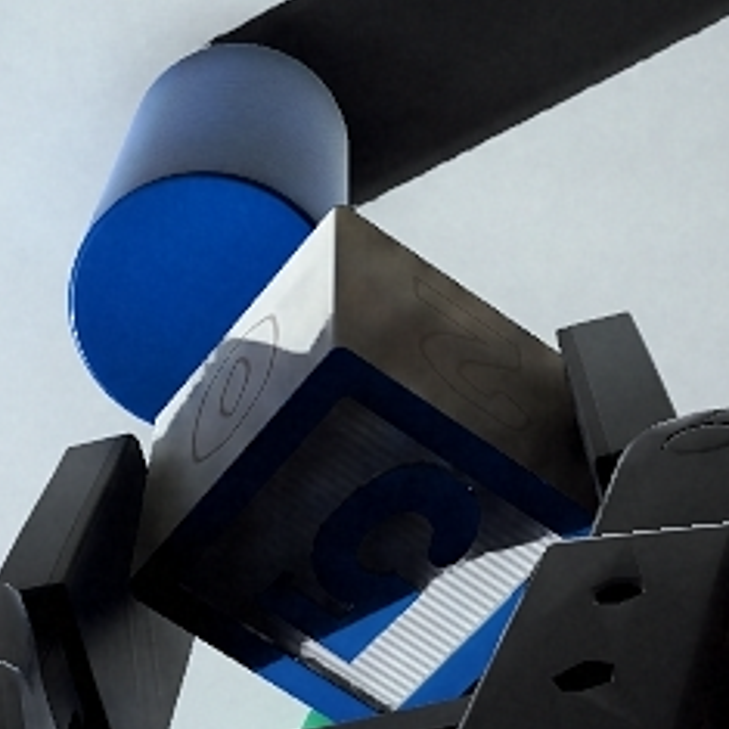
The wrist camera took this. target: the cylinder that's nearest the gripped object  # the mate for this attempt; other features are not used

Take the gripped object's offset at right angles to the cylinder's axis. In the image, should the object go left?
Yes

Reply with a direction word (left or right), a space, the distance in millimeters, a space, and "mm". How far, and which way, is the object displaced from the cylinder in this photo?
right 16.5 mm

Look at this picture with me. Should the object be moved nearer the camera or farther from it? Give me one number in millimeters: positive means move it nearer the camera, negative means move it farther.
+2.1 mm

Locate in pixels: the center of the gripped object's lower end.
(364, 395)

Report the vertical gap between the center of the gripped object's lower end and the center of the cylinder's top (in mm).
15.1

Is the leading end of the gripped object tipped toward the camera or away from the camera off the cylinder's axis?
toward

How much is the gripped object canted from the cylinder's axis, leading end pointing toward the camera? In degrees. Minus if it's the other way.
5

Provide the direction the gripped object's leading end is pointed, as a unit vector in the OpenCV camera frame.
[0.06, -0.44, 0.90]

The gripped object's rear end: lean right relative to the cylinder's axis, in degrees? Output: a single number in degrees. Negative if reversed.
1

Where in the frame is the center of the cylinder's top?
(206, 309)

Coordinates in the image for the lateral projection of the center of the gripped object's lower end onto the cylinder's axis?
(196, 363)

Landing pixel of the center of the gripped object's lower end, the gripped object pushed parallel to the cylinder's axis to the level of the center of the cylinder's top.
(362, 339)

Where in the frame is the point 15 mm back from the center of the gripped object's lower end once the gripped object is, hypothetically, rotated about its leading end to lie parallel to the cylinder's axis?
(367, 460)

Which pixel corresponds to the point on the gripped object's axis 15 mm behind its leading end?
(367, 474)
